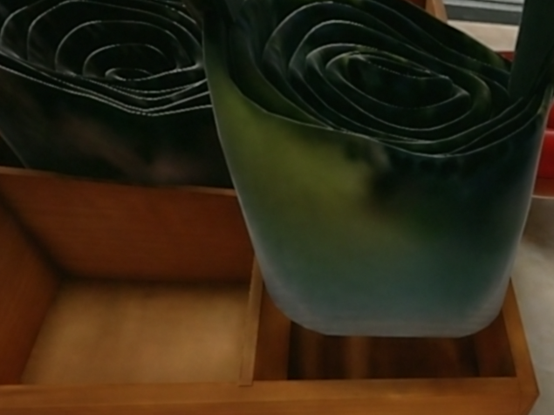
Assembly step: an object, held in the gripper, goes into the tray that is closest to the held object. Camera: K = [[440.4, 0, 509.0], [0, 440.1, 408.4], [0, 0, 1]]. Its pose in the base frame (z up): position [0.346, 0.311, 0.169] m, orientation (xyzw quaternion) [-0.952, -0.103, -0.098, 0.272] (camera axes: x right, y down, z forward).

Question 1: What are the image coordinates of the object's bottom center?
(391, 252)
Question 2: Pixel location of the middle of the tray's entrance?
(389, 284)
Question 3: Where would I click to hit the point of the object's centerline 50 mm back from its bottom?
(396, 104)
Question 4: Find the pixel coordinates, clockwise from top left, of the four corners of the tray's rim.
(271, 199), (482, 219), (517, 377), (251, 381)
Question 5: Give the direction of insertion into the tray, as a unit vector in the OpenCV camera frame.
[-0.24, 0.50, 0.83]
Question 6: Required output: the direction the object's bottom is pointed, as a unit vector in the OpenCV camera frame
[-0.25, 0.50, 0.83]
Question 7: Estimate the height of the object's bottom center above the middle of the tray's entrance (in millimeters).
4 mm
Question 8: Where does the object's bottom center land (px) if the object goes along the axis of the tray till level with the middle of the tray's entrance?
(391, 262)
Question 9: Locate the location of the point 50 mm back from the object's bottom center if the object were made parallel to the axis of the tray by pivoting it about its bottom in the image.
(395, 104)
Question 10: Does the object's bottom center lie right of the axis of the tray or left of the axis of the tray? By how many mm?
Right, 1 mm
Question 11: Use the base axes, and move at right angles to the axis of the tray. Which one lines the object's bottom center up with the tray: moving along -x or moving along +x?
+x
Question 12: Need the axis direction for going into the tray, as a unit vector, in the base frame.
[0.00, 0.00, -1.00]
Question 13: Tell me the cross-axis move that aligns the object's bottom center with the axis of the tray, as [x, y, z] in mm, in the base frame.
[2.4, -11.1, 0.0]
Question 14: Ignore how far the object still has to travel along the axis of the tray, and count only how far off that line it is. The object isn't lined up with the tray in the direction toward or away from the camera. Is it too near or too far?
Too far
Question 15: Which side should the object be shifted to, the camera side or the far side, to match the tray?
The camera side, 11 mm.
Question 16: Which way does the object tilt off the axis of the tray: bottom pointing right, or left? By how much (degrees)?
Left, 0.3 deg
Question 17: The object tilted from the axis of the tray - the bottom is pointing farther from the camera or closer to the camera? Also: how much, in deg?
Closer, 0.1 deg
